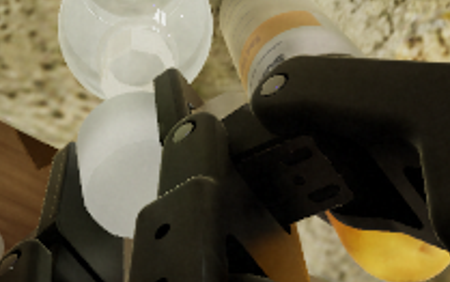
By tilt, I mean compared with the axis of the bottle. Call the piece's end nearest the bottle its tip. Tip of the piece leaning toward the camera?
Yes
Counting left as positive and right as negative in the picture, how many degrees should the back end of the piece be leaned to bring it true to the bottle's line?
8°
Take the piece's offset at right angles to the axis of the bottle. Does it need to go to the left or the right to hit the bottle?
right
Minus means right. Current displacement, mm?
2.0 mm
